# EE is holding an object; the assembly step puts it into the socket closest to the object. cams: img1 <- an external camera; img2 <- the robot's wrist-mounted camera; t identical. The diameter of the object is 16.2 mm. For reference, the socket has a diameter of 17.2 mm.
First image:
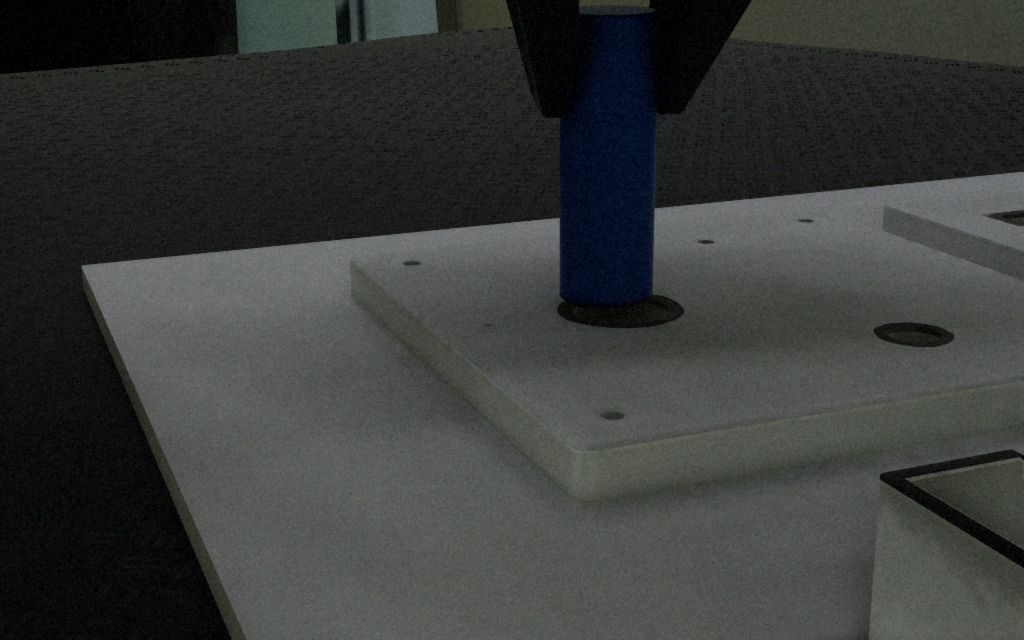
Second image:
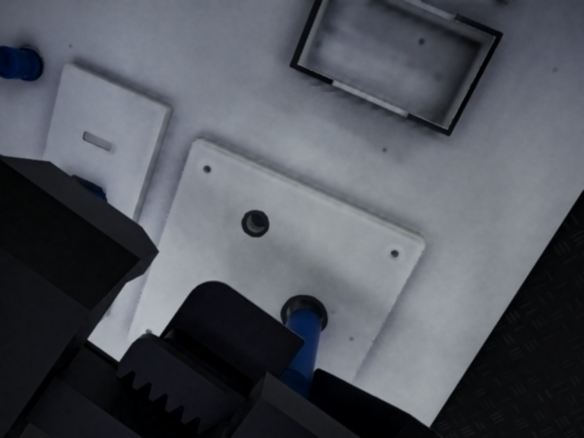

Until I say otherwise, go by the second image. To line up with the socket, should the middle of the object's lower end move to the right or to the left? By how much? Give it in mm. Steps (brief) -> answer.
Leading end at (304, 324), socket at (304, 316)
Gap along the axis ≈ 1.7 mm
Pushed straight in, it lands at (305, 322)
Its miss has a component of 2.1 px to the right
Scale that way ≈ 2.15 px/mm
Offset = 2.1 / 2.15 = 1.0 mm
Answer: 1.0 mm left
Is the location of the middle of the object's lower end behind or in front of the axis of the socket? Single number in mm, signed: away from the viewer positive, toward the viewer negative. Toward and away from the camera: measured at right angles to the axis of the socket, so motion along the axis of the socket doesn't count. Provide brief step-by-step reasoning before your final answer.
The second image: leading end at (304, 324), socket at (304, 316)
The first image: leading end at (605, 296), socket at (620, 309)
Let g be the gap along the axis, d the offset away from the second image's camera, and s the offset to the right in the second image
s ≈ 1.0 mm
In the second image it looks 3.4 mm out along the axis: 0.48 g + 0.88 d = 3.4
In the first image it looks 2.1 mm out along the axis: 0.96 g + 0.23 d - 0.17 s = 2.1
Solving: g = 1.7 mm, d = 3.0 mm
Answer: 3.0
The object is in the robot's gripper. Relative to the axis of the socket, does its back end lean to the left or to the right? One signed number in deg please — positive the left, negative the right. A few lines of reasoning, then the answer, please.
Leading end at (304, 324)
30 mm back along its center line: (295, 359)
If it were straight, that would be at (294, 360)
The difference has a component of 0.6 px to the right
At about 2.51 px/mm, that's 0.6 / 2.51 = 0.2 mm
Its back end leans asin(0.2 / 30) = 0° that way
Answer: 0
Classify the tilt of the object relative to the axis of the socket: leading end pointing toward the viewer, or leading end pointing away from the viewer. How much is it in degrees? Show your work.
Leading end at (304, 324)
30 mm back along its center line: (295, 359)
If it were straight, that would be at (294, 360)
The difference has a component of 0.8 px toward the viewer
At about 2.16 px/mm, that's 0.8 / 2.16 = 0.4 mm
Its back end leans asin(0.4 / 30) = 1° that way, so its leading end points away from the viewer
Answer: 1° away
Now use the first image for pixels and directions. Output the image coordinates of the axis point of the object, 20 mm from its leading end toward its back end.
(607, 184)
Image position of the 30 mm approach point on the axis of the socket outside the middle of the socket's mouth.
(622, 137)
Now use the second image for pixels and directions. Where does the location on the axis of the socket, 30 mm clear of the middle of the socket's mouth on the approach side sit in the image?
(294, 351)
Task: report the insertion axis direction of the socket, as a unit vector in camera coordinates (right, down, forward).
[0.16, -0.26, 0.95]
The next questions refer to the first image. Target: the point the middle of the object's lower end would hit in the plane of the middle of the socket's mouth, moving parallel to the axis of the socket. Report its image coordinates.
(605, 306)
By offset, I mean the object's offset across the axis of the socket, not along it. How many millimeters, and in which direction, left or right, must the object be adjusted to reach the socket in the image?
2.5 mm, right
